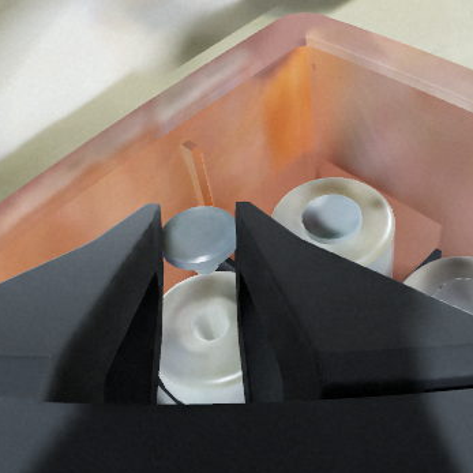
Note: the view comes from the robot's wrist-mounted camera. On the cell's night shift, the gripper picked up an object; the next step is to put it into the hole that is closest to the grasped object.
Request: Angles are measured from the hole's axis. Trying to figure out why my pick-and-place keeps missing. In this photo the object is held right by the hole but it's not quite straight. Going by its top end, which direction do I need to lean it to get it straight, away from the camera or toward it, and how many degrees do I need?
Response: Toward the camera, 4°
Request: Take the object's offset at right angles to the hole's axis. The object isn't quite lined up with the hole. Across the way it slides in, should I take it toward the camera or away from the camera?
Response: away
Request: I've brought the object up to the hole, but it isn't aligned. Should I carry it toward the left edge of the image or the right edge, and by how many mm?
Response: The left edge, 3.1 mm
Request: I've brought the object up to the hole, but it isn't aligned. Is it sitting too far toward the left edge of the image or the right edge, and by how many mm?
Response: The right edge, 3.1 mm
